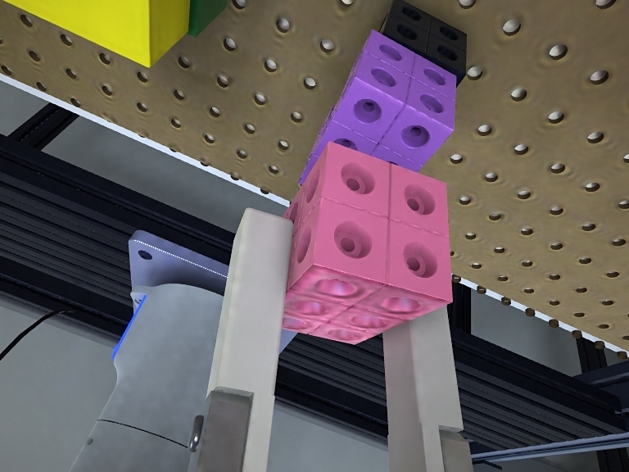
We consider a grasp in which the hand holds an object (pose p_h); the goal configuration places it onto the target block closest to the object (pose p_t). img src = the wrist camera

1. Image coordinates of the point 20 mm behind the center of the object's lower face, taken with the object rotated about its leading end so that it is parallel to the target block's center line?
(337, 251)
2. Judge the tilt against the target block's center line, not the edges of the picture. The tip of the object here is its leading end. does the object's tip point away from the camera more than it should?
no
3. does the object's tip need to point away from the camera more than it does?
yes
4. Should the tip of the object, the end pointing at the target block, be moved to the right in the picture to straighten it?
Yes
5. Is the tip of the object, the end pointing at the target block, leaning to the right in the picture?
No
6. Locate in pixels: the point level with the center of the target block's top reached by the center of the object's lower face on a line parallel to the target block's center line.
(362, 160)
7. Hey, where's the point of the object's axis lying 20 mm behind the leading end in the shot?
(344, 258)
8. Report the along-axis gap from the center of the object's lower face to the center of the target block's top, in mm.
29
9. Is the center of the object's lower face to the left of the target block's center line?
yes
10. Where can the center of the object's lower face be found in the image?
(348, 209)
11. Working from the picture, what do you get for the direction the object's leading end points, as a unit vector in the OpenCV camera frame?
[0.12, -0.87, 0.49]
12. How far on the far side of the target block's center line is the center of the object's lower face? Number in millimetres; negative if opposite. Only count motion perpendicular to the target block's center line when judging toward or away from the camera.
0
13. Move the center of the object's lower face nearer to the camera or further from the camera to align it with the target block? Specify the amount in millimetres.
0 mm
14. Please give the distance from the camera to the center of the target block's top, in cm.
16.5 cm
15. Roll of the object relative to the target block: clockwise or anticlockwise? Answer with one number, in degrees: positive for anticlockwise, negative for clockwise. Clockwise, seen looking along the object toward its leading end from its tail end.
-1
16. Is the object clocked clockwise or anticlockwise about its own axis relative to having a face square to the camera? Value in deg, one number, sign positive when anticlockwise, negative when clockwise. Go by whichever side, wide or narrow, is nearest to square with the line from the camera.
-22
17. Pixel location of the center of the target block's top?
(366, 160)
